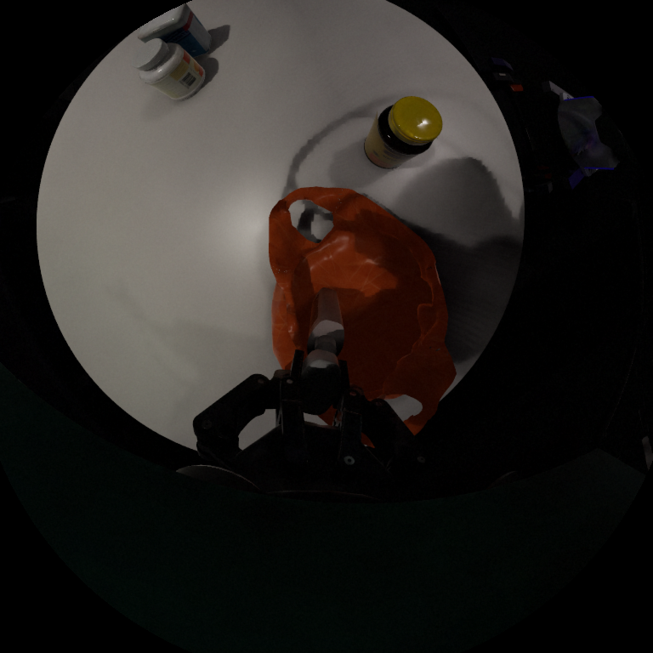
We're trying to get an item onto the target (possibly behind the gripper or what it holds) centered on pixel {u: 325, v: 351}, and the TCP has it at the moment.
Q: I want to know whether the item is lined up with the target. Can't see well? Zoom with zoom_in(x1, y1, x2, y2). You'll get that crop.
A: zoom_in(260, 330, 360, 430)
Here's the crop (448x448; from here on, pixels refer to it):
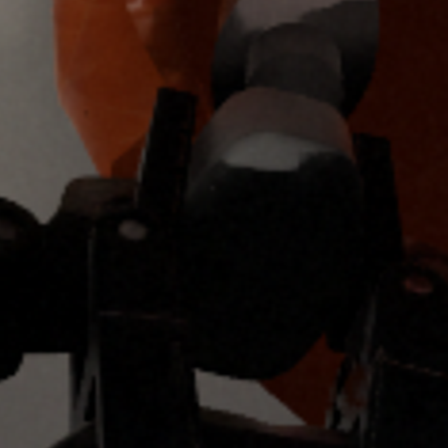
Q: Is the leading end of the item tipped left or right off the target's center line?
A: Left
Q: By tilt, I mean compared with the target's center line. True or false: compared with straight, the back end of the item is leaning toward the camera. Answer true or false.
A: true
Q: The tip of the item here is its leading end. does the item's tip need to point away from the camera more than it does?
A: no
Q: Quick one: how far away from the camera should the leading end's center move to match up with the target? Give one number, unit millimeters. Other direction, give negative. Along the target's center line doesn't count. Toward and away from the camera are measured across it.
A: -11
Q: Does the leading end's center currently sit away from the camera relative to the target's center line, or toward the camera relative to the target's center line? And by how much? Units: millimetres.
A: 11 mm away
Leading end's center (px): (258,208)
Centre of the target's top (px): (294,94)
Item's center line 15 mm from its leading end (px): (261,249)
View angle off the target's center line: 32 deg
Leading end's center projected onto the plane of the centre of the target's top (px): (259,141)
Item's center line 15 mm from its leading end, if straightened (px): (256,264)
